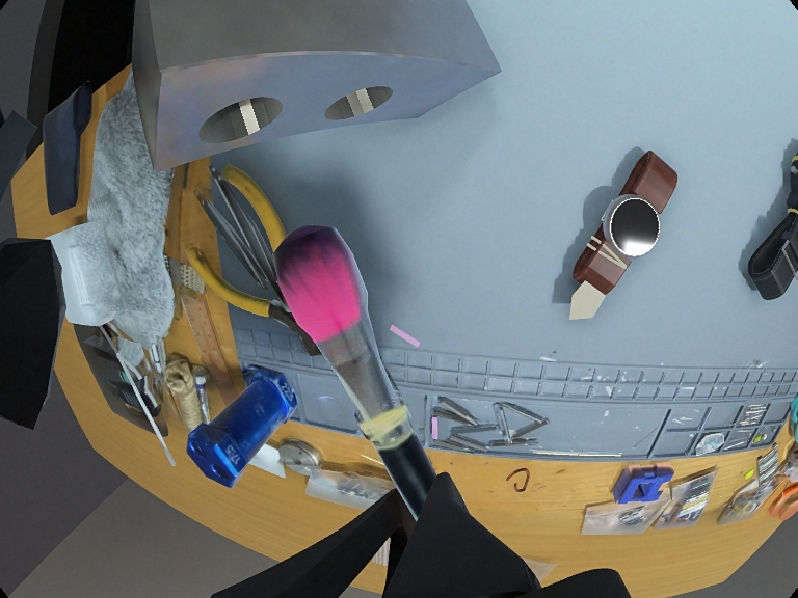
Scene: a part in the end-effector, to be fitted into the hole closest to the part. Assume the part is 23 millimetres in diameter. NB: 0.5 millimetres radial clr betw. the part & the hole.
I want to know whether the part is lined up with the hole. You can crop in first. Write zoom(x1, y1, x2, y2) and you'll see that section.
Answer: zoom(40, 50, 520, 530)
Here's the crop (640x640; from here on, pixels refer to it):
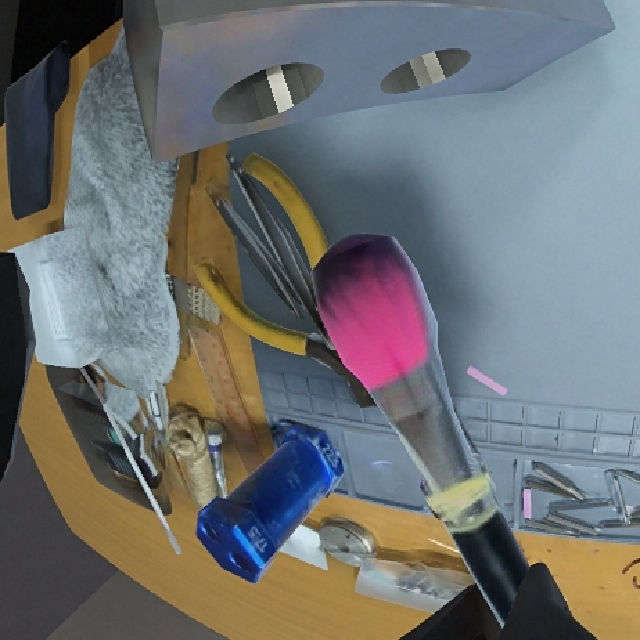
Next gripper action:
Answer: Swing the part's back end 8° away from the camera, pivoting on its leading end. Shift the part 4.8 mm left and 9.9 mm toward the camera. Then push it straight in.
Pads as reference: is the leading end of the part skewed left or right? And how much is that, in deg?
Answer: right, 3°
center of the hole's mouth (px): (268, 95)
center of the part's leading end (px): (346, 240)
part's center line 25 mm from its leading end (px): (391, 346)
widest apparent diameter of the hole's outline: 119 px
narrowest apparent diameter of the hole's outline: 46 px
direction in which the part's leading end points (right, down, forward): [-0.39, -0.91, -0.10]
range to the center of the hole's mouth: 9.8 cm
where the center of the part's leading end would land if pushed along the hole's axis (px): (295, 103)
